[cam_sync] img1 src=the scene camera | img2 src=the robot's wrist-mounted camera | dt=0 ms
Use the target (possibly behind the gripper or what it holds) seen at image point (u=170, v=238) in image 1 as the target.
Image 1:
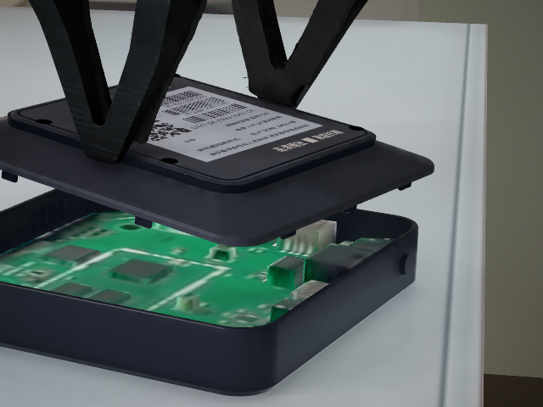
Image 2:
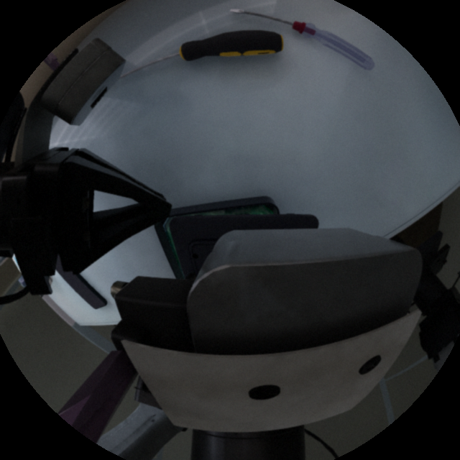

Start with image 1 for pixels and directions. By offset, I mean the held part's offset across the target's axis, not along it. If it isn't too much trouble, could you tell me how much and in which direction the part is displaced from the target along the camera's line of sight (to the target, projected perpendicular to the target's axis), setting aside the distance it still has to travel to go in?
21.2 mm away from the camera
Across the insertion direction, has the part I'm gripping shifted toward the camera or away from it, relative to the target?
It has shifted away from the camera.
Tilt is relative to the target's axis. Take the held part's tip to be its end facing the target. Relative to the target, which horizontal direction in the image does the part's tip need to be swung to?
Right
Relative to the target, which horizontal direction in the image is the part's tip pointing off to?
Left
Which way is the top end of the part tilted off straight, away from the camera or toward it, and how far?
Toward the camera, 3 degrees
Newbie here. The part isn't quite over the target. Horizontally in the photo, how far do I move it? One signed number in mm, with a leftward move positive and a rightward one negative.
+5.8 mm
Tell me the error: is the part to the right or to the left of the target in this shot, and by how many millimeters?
To the right, 5.8 millimeters
